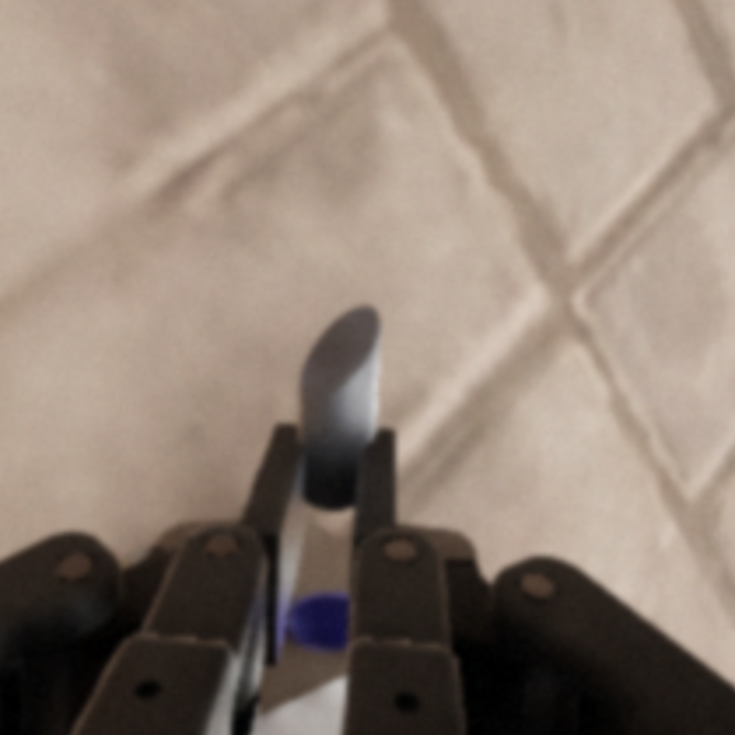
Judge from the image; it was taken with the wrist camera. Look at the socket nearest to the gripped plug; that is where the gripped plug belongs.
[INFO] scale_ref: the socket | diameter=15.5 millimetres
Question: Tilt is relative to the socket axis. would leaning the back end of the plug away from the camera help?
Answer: yes
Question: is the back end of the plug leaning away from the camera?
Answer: no
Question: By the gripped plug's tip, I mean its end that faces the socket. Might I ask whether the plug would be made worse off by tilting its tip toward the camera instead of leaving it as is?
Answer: No
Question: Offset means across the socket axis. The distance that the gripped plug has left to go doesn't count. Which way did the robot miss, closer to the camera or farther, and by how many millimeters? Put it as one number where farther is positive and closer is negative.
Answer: +1.6 mm
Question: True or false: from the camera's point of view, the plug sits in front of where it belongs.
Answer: False
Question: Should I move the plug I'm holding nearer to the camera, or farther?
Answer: I should move it nearer.
